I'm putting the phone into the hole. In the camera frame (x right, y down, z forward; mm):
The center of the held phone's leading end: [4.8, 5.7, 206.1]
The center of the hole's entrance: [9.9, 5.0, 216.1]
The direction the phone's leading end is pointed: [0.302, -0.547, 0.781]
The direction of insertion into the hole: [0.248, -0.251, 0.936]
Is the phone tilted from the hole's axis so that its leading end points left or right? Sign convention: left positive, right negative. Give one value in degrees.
-4
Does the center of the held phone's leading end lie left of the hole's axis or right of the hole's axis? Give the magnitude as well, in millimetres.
2.5 mm left
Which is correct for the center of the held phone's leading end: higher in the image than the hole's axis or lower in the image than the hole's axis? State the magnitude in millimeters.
1.9 mm higher
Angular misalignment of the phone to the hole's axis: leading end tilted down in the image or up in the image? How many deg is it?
19° up
